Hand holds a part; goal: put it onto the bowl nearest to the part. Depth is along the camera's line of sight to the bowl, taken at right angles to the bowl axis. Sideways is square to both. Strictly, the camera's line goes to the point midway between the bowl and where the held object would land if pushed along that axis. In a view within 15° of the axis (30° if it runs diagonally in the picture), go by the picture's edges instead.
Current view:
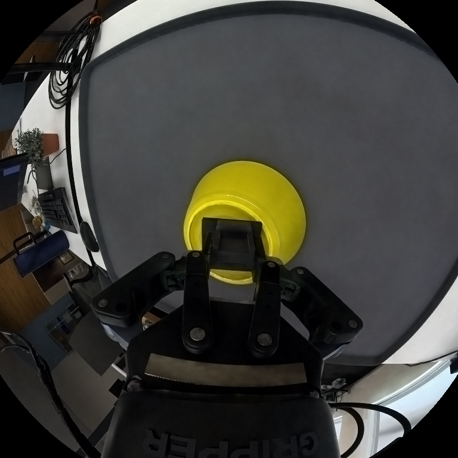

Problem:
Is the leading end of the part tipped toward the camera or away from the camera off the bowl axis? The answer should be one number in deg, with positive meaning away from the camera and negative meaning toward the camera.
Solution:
11

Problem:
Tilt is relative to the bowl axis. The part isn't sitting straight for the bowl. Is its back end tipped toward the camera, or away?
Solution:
Toward

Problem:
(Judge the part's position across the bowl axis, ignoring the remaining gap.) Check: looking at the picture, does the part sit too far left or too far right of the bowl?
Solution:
Too far right

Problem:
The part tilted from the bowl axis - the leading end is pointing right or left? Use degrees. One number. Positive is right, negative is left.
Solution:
-16

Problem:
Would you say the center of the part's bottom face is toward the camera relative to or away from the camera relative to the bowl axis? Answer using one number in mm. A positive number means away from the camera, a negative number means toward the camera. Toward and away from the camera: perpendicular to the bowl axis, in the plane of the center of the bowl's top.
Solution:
-13.2

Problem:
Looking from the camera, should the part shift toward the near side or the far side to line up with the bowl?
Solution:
Far side

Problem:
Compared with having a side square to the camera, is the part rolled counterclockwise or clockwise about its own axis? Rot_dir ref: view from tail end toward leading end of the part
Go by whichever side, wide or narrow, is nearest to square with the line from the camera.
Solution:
Clockwise

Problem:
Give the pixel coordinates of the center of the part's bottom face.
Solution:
(230, 246)

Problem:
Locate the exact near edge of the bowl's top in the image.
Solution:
(255, 205)

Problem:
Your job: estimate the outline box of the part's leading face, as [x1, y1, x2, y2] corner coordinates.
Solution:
[202, 217, 261, 270]

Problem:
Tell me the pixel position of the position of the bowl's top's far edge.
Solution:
(205, 272)

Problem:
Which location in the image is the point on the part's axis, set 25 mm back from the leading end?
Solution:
(229, 259)

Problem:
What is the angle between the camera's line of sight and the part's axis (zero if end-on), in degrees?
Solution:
30

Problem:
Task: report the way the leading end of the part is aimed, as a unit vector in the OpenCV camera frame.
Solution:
[0.02, -0.42, 0.91]

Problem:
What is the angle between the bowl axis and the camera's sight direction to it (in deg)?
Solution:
37

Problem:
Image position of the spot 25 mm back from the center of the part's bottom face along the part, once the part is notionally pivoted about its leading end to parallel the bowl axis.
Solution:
(220, 258)

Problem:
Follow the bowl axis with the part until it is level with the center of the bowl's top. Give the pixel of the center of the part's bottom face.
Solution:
(234, 239)

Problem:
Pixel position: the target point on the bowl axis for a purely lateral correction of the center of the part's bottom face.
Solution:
(221, 251)
